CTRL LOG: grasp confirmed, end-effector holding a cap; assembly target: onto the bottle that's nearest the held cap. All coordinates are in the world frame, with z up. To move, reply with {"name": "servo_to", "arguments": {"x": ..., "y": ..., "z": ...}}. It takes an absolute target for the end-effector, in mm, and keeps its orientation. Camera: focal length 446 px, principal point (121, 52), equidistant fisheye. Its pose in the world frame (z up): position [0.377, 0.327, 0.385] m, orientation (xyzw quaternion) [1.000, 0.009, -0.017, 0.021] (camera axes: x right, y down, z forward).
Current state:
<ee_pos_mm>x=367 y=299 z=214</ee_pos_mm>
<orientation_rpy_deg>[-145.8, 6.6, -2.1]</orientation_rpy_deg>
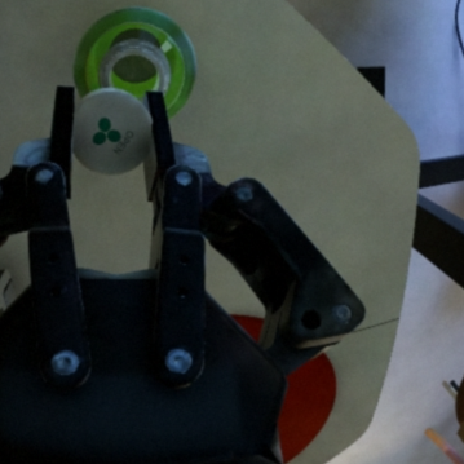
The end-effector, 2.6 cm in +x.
{"name": "servo_to", "arguments": {"x": 393, "y": 299, "z": 214}}
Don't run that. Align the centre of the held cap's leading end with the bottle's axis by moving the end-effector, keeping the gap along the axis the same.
{"name": "servo_to", "arguments": {"x": 376, "y": 316, "z": 214}}
